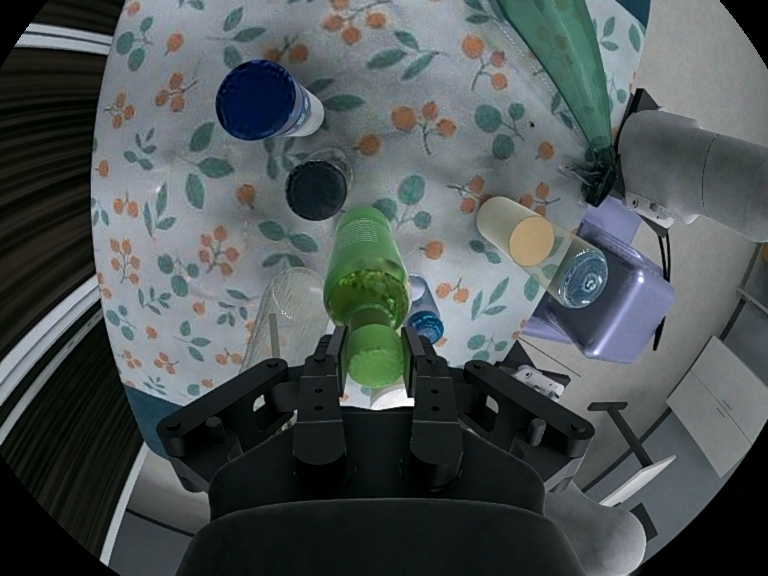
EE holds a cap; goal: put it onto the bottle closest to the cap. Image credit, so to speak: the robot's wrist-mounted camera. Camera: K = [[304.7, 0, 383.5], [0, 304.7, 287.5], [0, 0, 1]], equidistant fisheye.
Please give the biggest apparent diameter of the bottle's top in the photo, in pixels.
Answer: 46
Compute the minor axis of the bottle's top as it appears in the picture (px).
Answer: 35
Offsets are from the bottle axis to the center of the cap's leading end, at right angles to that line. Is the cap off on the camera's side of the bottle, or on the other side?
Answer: the camera's side
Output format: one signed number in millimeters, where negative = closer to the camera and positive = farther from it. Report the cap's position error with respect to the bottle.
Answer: -4.7
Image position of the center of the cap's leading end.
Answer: (374, 345)
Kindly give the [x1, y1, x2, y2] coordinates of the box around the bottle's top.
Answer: [348, 324, 394, 360]
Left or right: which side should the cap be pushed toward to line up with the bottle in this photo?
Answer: left
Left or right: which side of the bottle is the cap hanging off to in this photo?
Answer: right
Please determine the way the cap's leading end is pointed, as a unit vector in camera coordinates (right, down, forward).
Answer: [-0.06, -0.50, 0.87]
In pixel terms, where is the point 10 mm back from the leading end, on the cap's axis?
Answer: (375, 358)
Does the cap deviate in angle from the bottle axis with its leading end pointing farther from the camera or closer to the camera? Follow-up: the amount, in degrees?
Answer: 1 degree closer
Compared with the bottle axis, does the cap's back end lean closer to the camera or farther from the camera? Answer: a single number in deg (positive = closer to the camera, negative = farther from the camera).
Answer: -1
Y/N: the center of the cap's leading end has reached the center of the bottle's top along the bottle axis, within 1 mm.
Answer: No
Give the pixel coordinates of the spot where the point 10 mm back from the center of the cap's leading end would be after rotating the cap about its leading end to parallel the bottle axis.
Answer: (375, 358)
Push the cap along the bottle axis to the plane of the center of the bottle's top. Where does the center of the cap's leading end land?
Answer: (373, 336)
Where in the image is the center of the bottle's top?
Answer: (371, 343)
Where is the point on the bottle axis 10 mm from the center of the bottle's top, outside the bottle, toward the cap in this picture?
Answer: (372, 355)
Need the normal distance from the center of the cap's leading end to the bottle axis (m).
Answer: 0.0050
